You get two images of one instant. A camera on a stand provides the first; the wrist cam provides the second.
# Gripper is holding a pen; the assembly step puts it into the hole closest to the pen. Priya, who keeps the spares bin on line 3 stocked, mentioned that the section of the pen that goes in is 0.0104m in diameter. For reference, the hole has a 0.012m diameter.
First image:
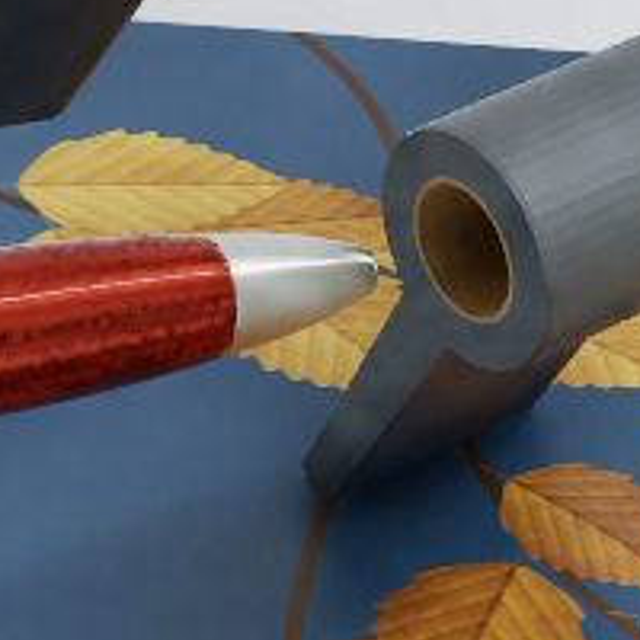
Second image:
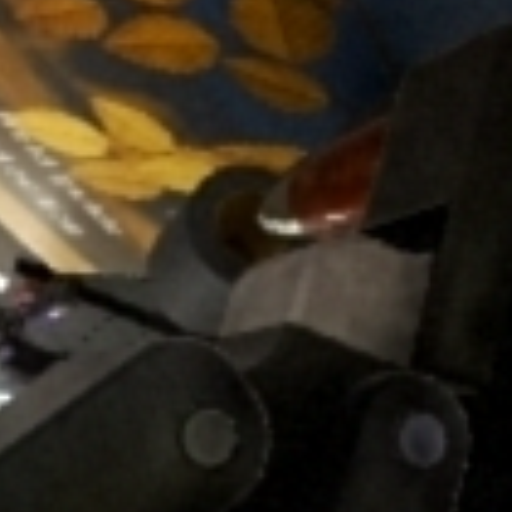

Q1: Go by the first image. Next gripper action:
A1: Tilt the pen's rear end 12.0° down in the image, pivoting on its leading end. Move the pen 2 mm down in the image and 2 mm away from the camera. Then slide it straight in.

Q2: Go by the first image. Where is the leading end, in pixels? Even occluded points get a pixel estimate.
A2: [368, 269]

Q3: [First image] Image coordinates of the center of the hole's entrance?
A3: [462, 250]

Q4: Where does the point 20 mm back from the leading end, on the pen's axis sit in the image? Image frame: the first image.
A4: [154, 305]

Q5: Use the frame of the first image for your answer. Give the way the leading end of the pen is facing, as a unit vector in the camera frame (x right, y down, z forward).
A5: [0.87, -0.16, 0.47]

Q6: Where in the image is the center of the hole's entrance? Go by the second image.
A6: [253, 226]

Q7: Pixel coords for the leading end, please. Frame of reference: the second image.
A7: [269, 216]

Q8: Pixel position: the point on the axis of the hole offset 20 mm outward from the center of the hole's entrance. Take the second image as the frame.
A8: [298, 178]

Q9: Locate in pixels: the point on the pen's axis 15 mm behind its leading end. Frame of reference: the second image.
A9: [316, 199]

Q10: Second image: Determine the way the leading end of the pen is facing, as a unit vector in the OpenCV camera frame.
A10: [-0.48, 0.26, 0.84]

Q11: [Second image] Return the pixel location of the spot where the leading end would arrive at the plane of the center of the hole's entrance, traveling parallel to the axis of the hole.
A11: [247, 240]

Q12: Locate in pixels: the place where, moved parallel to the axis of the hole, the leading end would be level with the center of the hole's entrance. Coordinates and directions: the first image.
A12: [466, 226]
